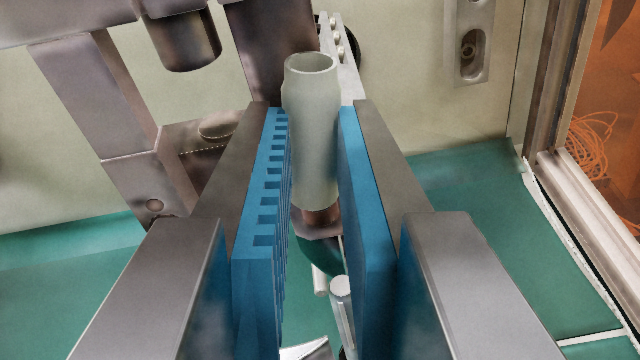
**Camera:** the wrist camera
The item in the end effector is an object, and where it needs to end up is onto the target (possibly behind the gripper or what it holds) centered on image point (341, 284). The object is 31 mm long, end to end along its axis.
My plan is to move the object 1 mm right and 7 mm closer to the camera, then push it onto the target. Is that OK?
No. Swing the object's rear end 10° left and 3° closer to the camera, pivoting on its lower end. Then make that move, and push it straight on.

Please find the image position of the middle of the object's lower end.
(313, 194)

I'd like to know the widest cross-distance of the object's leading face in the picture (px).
51

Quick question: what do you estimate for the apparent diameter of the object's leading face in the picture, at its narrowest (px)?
33

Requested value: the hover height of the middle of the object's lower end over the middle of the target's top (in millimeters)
25
